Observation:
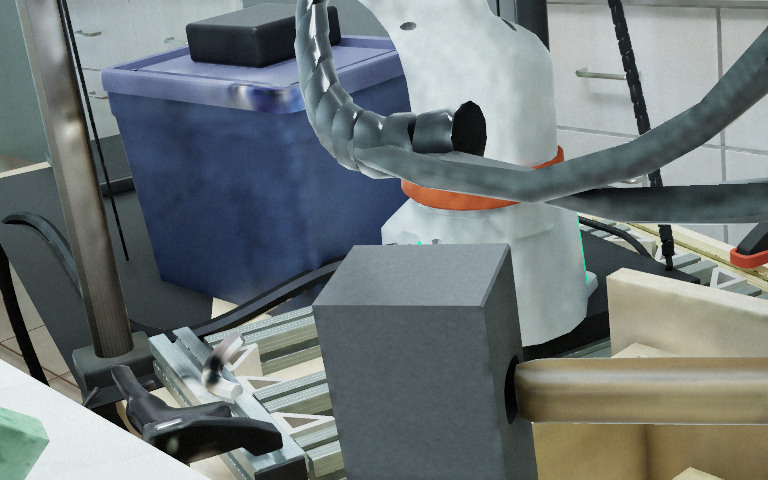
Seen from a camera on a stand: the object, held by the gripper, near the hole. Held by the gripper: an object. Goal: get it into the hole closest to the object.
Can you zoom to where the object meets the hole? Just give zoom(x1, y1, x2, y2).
zoom(488, 200, 768, 480)
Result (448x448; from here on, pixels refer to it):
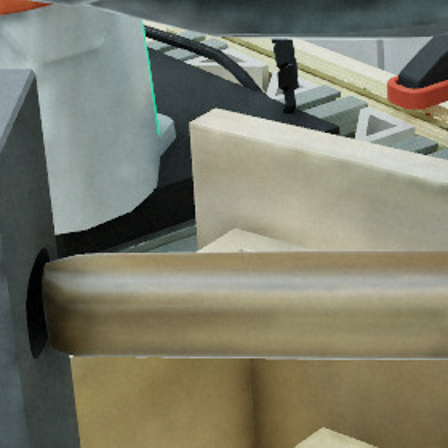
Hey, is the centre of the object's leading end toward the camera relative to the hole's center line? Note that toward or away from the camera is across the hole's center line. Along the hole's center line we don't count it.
No
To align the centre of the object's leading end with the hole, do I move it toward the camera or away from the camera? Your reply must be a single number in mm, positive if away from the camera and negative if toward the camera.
-5.4
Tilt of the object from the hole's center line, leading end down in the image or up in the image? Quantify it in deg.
Down, 1°
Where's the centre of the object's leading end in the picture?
[49, 305]
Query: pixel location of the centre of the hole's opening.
[40, 302]
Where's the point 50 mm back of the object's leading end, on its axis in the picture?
[403, 307]
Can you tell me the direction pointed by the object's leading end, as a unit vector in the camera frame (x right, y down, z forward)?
[-0.95, 0.04, 0.32]
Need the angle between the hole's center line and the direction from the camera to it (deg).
77°
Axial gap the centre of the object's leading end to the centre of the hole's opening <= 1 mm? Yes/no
Yes
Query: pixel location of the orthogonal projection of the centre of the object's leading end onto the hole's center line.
[41, 302]
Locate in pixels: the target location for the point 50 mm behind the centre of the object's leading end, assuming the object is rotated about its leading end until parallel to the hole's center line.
[403, 315]
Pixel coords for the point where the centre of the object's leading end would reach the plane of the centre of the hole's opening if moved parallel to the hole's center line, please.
[47, 305]
